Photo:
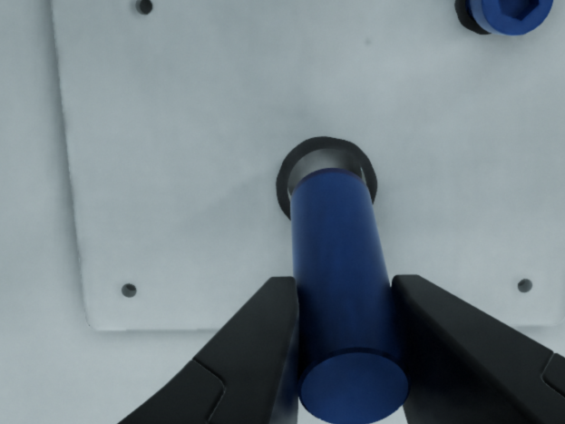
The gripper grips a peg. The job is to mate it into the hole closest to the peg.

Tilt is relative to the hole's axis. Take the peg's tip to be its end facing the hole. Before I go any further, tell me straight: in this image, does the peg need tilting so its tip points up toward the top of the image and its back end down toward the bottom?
No
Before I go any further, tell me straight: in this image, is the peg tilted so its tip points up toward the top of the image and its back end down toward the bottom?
Yes
